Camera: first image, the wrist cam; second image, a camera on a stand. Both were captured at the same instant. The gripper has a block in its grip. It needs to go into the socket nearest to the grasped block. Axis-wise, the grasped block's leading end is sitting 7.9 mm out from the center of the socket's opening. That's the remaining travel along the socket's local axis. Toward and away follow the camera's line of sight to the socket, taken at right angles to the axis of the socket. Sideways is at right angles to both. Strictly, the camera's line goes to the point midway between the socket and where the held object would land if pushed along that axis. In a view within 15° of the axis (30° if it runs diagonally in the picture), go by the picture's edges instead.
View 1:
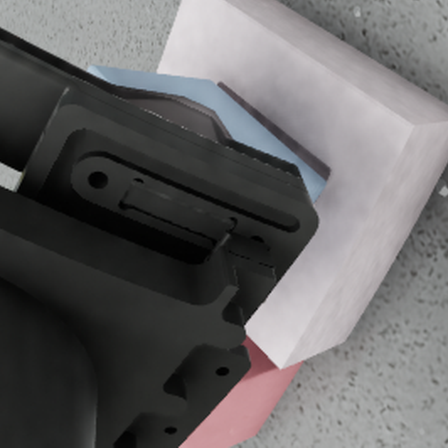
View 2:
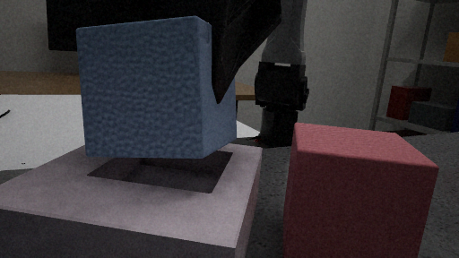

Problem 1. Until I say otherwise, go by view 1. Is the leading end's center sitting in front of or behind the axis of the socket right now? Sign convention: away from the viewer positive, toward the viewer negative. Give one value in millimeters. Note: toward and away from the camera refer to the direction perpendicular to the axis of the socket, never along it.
0.0
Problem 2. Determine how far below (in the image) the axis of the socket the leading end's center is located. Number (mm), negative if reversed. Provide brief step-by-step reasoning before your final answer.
Leading end at (224, 193), socket at (241, 191)
Gap along the axis ≈ 7.9 mm
Pushed straight in, it lands at (241, 191)
Its miss has a component of 0.0 px toward the top of the picture
Scale that way ≈ 2.9 px/mm
Offset = 0.0 / 2.9 = 0.0 mm
Answer: 0.0
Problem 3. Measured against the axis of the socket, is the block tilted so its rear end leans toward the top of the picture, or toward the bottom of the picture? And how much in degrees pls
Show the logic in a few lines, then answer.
Leading end at (224, 193)
10 mm back along its center line: (205, 195)
If it were straight, that would be at (201, 196)
The difference has a component of 0.6 px toward the top of the picture
At about 3.07 px/mm, that's 0.6 / 3.07 = 0.2 mm
Its rear end leans asin(0.2 / 10) = 1° that way, so its leading end points toward the bottom of the picture
Answer: 1 degree up
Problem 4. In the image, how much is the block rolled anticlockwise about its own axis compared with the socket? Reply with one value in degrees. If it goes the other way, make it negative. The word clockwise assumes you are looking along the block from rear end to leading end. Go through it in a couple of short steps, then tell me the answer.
Across its leading end, its midline runs from (173, 142) to (281, 250)
Matched to the socket, that would run from (169, 148) to (285, 243)
So it's rolled about 5° clockwise
Answer: -5
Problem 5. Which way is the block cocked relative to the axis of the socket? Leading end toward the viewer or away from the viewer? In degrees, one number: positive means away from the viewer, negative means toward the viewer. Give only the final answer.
11
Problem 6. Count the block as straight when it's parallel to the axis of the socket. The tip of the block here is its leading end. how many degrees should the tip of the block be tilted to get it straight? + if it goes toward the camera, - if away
+11°
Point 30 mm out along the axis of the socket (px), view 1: (171, 200)
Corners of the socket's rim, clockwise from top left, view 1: (219, 79), (332, 169), (263, 305), (169, 206)
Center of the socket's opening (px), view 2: (169, 162)
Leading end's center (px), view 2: (170, 147)
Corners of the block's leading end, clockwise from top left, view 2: (84, 157), (147, 139), (237, 139), (203, 159)
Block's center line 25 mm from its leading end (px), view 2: (167, 97)
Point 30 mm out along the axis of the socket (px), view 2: (171, 103)
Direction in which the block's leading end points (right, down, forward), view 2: [0.04, 0.99, 0.10]
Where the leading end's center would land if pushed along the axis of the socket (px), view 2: (169, 162)
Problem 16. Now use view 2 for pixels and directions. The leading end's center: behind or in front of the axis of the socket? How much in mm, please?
0.0 mm
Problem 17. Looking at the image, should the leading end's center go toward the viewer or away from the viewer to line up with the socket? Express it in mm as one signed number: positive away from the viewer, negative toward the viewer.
0.0
